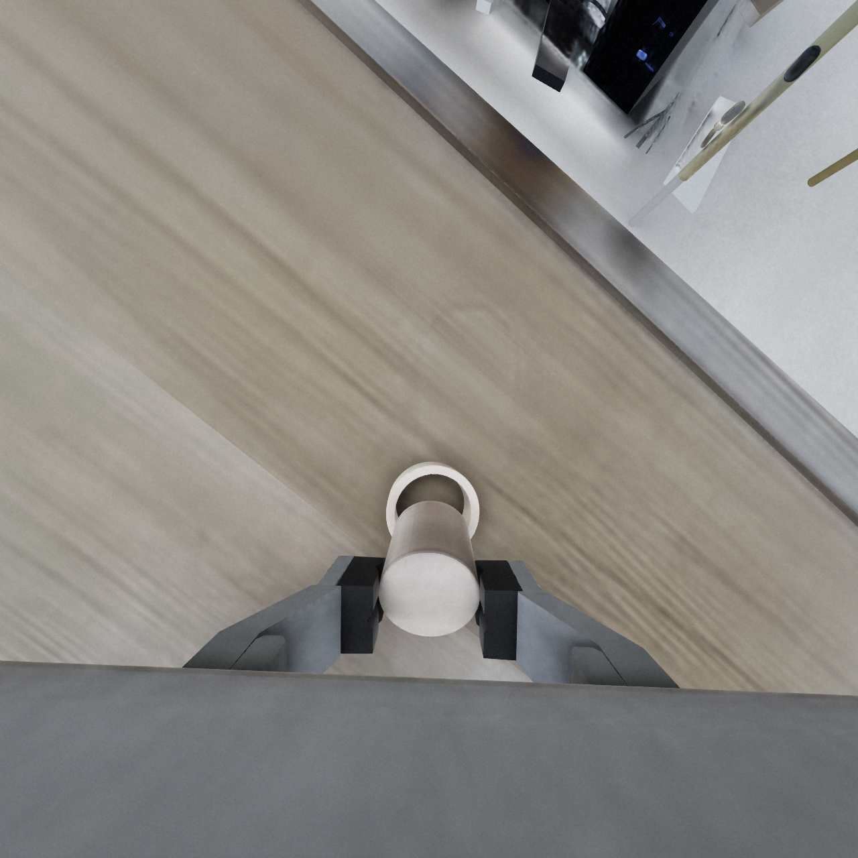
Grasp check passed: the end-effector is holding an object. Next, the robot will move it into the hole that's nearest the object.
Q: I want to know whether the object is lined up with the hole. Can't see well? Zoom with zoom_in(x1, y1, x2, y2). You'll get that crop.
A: zoom_in(340, 430, 520, 610)
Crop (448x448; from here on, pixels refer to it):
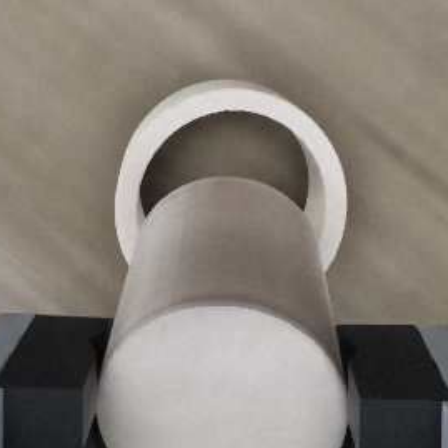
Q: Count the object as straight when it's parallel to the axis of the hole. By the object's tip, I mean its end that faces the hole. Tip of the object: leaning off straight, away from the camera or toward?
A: Toward
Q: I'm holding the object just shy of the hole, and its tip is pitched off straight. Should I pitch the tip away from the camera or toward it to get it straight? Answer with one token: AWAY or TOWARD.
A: AWAY
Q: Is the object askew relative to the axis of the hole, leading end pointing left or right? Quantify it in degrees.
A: right, 11°
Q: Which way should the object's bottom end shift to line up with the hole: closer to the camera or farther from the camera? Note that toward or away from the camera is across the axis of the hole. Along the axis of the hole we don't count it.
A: closer
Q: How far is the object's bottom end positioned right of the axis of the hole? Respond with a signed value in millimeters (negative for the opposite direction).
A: -3.3
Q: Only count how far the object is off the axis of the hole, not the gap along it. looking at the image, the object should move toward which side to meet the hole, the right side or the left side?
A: the right side
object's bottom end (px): (227, 258)
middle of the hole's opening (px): (233, 207)
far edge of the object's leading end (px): (254, 334)
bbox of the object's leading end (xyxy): [135, 173, 320, 337]
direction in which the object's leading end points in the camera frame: [0.03, -0.22, 0.97]
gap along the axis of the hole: 8.1 mm
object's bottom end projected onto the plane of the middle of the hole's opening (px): (222, 239)
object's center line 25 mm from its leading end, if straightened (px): (249, 340)
